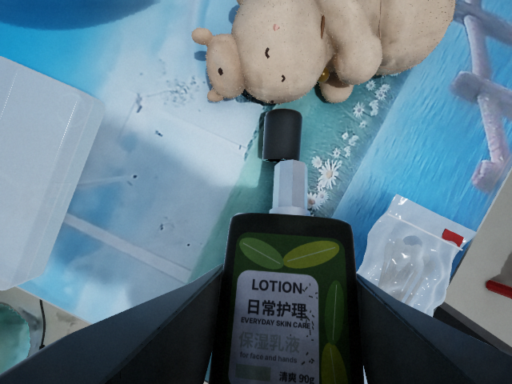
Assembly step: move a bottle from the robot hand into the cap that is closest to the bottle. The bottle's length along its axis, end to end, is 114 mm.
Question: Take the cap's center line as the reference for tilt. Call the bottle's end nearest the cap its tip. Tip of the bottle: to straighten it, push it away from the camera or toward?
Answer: Toward

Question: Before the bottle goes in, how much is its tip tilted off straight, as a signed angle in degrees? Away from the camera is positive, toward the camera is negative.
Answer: +22°

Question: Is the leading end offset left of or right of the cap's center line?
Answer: right

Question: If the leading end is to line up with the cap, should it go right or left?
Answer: left

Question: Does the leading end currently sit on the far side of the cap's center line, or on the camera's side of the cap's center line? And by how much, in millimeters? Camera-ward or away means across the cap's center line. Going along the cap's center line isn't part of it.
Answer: Unclear from this view: somewhere between 28.0 mm to the camera's side and 1.0 mm to the camera's side. A closer look or another angle would help.

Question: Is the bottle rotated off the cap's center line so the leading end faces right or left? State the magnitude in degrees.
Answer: 1° left

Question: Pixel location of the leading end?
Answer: (290,167)

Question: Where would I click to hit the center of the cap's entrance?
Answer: (280,161)

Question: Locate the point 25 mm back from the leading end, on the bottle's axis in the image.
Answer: (289,214)

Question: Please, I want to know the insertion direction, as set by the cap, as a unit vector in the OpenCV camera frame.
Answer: [0.05, -1.00, -0.05]

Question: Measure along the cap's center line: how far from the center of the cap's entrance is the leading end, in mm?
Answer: 4.0 mm

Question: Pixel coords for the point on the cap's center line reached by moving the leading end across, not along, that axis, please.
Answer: (280,168)

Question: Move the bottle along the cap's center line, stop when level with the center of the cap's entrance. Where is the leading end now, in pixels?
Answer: (291,159)
